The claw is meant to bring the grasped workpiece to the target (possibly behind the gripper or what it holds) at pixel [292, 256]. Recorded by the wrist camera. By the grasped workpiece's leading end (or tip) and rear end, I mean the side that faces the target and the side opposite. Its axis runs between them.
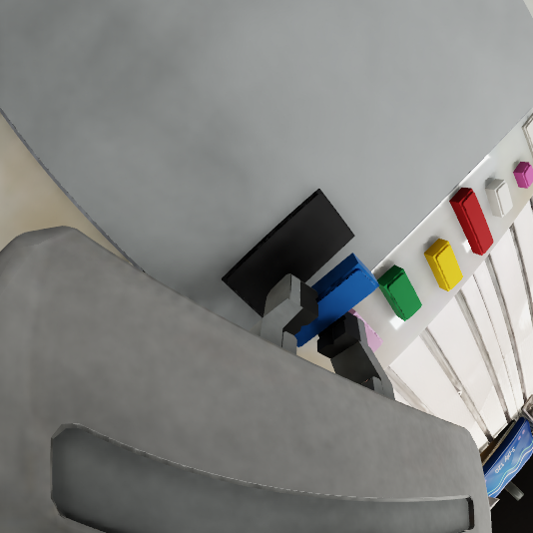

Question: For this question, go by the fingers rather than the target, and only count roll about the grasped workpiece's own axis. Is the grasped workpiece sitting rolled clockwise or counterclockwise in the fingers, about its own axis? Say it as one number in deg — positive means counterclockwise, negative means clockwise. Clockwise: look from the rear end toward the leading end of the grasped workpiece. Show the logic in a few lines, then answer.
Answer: Across its leading end, its midline runs from (285, 326) to (363, 263)
Square in the fingers, that would run from (290, 329) to (358, 259)
So it's rolled about 8° clockwise
So: -8
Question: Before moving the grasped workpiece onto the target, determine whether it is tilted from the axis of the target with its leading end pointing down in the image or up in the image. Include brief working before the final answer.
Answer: Leading end at (322, 296)
10 mm back along its center line: (326, 309)
If it were straight, that would be at (331, 304)
The difference has a component of 4.8 px down in the image
At about 2.12 px/mm, that's 4.8 / 2.12 = 2.3 mm
Its rear end leans asin(2.3 / 10) = 13° that way, so its leading end points up in the image
So: up
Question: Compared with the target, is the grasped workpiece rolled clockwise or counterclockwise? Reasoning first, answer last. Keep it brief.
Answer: Across its leading end, its midline runs from (285, 326) to (363, 263)
Matched to the target, that would run from (282, 323) to (366, 267)
So it's rolled about 6° counterclockwise
So: counterclockwise
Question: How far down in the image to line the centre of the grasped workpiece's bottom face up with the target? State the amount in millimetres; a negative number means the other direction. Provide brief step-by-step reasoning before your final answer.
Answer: Leading end at (322, 296), target at (292, 256)
Gap along the axis ≈ 16.6 mm
Pushed straight on, it lands at (310, 285)
Its miss has a component of 30.7 px down in the image
Scale that way ≈ 1.93 px/mm
Offset = 30.7 / 1.93 = 15.9 mm
So: -15.9
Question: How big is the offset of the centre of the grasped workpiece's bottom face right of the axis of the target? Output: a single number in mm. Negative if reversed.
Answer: 9.0
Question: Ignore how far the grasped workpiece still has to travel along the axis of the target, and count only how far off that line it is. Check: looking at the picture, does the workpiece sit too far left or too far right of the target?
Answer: Too far right
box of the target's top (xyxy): [224, 190, 355, 320]
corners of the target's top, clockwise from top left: (224, 280), (321, 190), (355, 236), (266, 320)
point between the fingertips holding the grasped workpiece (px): (317, 303)
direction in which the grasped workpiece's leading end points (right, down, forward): [-0.15, -0.55, 0.82]
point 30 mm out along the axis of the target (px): (314, 273)
